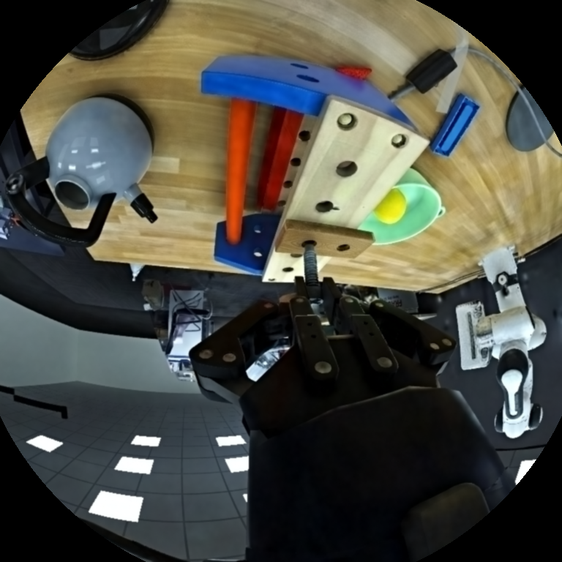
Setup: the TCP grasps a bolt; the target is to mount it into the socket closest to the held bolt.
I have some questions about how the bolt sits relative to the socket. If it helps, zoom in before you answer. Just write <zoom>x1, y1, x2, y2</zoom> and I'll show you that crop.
<zoom>260, 210, 360, 310</zoom>
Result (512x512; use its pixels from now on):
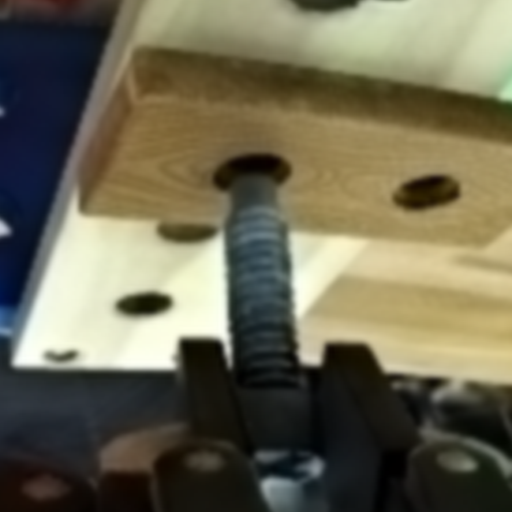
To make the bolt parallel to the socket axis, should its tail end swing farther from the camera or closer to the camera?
farther
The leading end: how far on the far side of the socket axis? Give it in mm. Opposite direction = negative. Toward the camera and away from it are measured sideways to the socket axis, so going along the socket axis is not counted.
0
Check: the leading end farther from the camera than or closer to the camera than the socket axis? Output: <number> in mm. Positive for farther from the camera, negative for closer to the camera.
0
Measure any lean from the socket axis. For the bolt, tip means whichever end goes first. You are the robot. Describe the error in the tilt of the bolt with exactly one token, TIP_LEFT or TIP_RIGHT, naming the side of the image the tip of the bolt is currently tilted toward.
TIP_RIGHT
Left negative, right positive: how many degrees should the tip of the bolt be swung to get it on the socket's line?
-3°
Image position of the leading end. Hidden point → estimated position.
[252, 185]
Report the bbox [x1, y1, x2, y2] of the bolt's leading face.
[228, 171, 276, 198]
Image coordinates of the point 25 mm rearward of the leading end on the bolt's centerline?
[261, 312]
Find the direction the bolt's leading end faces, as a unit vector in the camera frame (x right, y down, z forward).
[0.01, -0.91, 0.42]
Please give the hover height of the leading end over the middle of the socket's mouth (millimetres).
2
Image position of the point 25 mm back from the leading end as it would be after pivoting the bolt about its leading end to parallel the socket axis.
[270, 316]
